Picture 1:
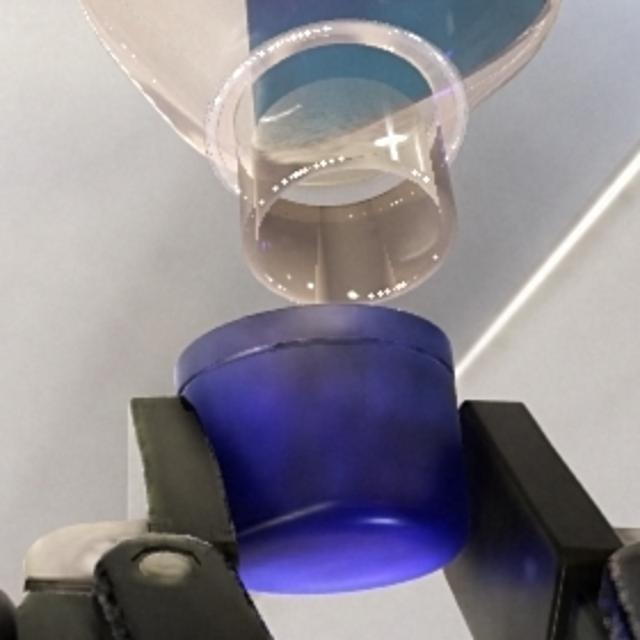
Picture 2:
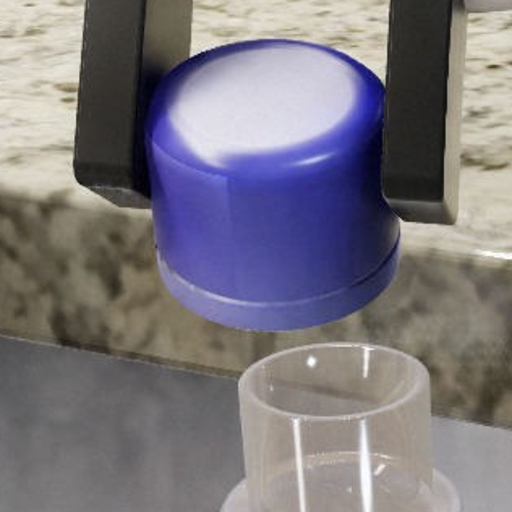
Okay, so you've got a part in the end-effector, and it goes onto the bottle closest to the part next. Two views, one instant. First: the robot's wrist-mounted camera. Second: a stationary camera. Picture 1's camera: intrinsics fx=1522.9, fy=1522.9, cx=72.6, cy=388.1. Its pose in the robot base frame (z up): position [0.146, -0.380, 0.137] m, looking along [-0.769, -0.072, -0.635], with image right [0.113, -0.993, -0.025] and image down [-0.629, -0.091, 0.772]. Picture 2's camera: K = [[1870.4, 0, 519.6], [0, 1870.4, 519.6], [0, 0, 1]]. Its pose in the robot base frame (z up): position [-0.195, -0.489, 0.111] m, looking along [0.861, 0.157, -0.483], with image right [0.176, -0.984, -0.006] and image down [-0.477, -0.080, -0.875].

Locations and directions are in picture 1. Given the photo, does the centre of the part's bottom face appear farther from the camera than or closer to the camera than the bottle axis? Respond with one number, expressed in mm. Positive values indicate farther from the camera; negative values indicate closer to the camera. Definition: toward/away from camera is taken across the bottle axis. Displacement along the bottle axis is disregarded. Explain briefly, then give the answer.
Picture 1: leading end at (311, 362), bottle at (349, 236)
Picture 2: leading end at (280, 255), bottle at (334, 380)
Let g be the gap along the axis, d the offset away from picture 1's camera, and s the offset to the right in picture 1
s ≈ -5.9 mm
In picture 1 it looks 13.3 mm out along the axis: 0.71 g + 0.7 d + 0.02 s = 13.3
In picture 2 it looks 16.2 mm out along the axis: 0.91 g - 0.41 d + 0.01 s = 16.2
Solving: g = 18.2 mm, d = 0.7 mm
=> 0.7
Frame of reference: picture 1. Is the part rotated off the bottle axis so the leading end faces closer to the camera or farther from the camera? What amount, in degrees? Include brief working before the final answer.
Leading end at (311, 362)
20 mm back along its center line: (326, 533)
If it were straight, that would be at (325, 509)
The difference has a component of 31.0 px farther from the camera
At about 5.38 px/mm, that's 31.0 / 5.38 = 5.8 mm
Its tail end leans asin(5.8 / 20) = 17° that way, so its leading end points closer to the camera
=> closer, 17°
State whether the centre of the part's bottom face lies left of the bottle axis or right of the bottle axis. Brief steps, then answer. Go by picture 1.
Leading end at (311, 362), bottle at (349, 236)
Gap along the axis ≈ 18.1 mm
Pushed straight on, it lands at (299, 246)
Its miss has a component of 50.5 px left
Scale that way ≈ 8.54 px/mm
Offset = 50.5 / 8.54 = 5.9 mm
=> left
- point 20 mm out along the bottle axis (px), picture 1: (365, 365)
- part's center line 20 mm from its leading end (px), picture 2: (268, 121)
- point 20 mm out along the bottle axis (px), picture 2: (326, 237)
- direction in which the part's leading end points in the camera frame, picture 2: [-0.02, 0.70, 0.71]
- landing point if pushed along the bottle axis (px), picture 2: (289, 385)
